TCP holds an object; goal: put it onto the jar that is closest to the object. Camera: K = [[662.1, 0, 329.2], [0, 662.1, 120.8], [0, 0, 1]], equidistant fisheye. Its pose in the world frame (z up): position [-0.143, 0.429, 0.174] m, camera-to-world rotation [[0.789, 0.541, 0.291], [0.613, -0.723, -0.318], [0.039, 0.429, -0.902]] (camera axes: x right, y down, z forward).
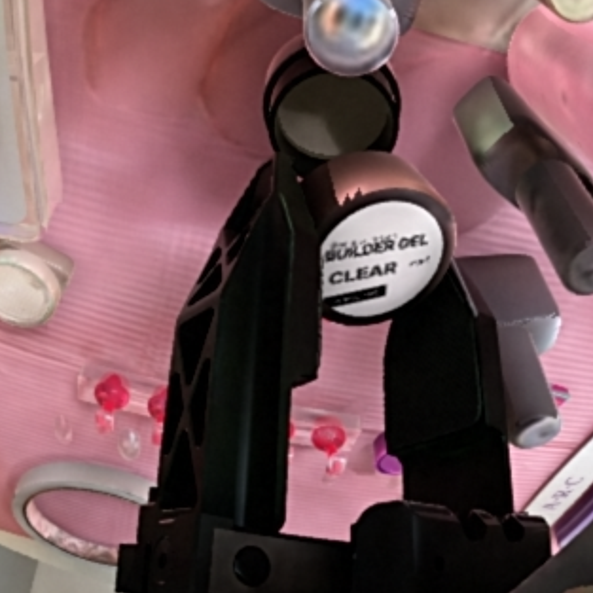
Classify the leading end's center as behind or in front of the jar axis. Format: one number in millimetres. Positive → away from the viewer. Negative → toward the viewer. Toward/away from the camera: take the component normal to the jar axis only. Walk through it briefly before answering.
Leading end at (355, 223), jar at (334, 128)
Gap along the axis ≈ 22.8 mm
Pushed straight on, it lands at (349, 173)
Its miss has a component of 45.9 px away from the viewer
Scale that way ≈ 3.51 px/mm
Offset = 45.9 / 3.51 = 13.1 mm
So: 13.1
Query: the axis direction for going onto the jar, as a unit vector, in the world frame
[0.00, 0.00, -1.00]
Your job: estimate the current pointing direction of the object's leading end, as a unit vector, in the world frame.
[-0.20, -0.17, -0.96]
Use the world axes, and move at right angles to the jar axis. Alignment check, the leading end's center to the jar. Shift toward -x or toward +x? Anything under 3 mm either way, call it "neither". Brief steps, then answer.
Move to the right ≈ -2.4 mm, along [0.72, 0.70, 0.00]
Move away from the viewer ≈ -13.1 mm, along [0.70, -0.72, 0.00]
x: -2.4 × 0.72 + -13.1 × 0.7 = -10.9 mm
So: -x
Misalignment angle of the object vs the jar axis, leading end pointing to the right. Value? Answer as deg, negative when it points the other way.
-15
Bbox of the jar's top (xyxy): [267, 66, 399, 185]
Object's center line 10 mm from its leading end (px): (371, 247)
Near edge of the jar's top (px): (326, 66)
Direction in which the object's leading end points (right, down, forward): [-0.30, -0.40, 0.87]
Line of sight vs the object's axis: 38 degrees
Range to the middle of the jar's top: 16.3 cm
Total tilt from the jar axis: 15 degrees
